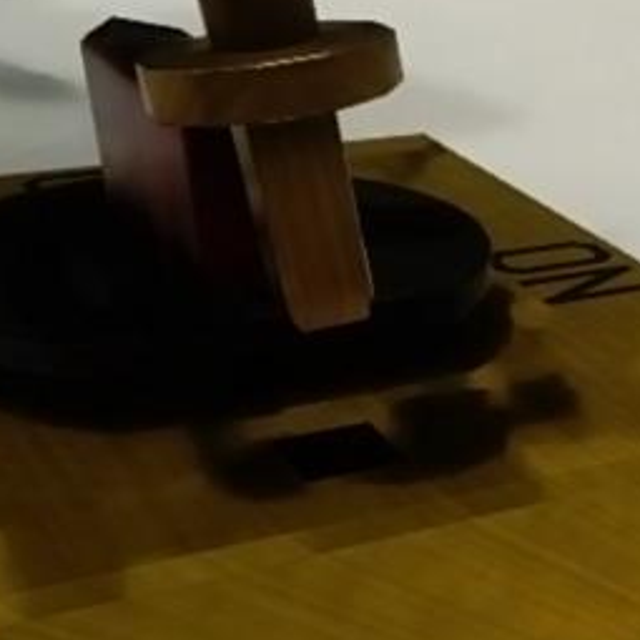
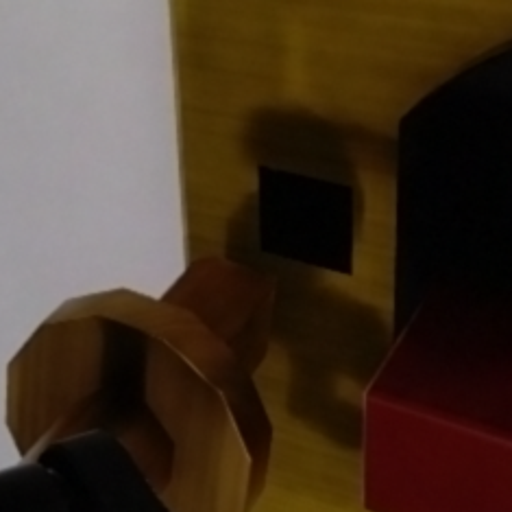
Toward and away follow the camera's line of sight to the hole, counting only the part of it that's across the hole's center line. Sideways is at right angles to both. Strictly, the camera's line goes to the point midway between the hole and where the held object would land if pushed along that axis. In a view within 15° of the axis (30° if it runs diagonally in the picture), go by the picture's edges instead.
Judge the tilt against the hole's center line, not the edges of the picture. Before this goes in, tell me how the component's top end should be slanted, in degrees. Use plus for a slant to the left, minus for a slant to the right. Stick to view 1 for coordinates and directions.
-7°

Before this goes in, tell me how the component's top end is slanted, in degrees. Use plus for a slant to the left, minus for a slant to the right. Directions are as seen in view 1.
+7°

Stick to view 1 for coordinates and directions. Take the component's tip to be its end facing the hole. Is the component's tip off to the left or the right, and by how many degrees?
The right, 7°

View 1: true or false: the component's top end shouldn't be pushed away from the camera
true

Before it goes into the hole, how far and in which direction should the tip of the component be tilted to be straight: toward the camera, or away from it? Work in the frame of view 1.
3° away from the camera
